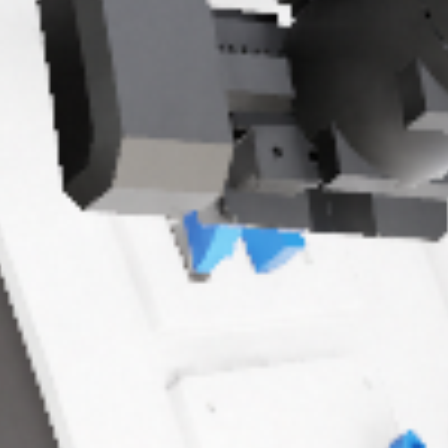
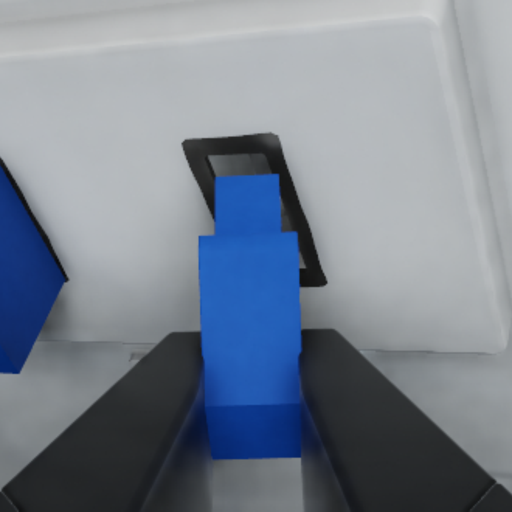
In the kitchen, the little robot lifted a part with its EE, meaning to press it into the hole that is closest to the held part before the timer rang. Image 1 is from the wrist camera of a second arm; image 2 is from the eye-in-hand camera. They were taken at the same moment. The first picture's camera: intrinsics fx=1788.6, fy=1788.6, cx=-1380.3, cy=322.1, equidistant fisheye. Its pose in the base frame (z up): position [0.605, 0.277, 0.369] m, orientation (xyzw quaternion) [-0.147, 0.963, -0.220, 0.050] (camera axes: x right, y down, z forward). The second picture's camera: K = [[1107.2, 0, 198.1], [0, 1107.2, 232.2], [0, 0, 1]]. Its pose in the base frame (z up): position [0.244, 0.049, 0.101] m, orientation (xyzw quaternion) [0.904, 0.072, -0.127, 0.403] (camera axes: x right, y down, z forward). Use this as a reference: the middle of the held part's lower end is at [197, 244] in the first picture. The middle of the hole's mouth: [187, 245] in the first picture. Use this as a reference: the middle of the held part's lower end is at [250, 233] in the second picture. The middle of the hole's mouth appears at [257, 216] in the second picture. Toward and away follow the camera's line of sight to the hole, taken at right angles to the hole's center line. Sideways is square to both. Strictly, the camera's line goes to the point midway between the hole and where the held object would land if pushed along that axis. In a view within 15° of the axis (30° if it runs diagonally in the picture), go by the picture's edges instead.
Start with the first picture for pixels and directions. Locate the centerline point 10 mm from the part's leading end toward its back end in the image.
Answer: [210, 227]

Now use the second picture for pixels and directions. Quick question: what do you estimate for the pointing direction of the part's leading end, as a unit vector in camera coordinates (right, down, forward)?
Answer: [0.01, -0.74, 0.67]

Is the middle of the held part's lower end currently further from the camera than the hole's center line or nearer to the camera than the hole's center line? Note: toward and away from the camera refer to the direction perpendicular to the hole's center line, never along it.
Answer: Nearer

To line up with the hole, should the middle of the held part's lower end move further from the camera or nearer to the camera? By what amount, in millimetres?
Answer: 2.7 mm further

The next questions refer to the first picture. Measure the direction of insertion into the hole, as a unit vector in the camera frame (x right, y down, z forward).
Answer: [0.03, 0.44, 0.90]

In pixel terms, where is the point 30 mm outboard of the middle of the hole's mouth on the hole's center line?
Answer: [246, 196]

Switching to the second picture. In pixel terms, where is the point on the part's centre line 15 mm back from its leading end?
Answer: [252, 342]

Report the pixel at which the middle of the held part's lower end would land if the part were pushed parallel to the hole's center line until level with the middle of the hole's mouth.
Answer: [261, 201]

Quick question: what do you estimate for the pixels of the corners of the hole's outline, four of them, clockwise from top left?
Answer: [202, 155], [265, 152], [308, 273], [251, 273]

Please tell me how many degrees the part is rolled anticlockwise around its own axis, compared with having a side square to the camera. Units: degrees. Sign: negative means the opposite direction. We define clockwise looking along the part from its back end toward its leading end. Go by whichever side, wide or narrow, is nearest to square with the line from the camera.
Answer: 1.3

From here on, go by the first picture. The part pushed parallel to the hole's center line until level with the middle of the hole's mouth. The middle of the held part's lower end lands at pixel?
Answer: [187, 253]

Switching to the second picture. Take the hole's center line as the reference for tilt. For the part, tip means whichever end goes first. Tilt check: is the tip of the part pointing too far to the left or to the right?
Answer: left

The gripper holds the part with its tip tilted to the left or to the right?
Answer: The tip is tilted to the left.

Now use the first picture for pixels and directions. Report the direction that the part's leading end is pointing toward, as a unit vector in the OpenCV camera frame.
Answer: [0.29, 0.49, 0.82]

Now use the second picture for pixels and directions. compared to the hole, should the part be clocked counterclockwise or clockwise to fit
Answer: counterclockwise

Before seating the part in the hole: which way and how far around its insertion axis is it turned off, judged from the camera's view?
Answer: clockwise 14.5°

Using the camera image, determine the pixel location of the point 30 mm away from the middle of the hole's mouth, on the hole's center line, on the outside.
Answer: [180, 429]
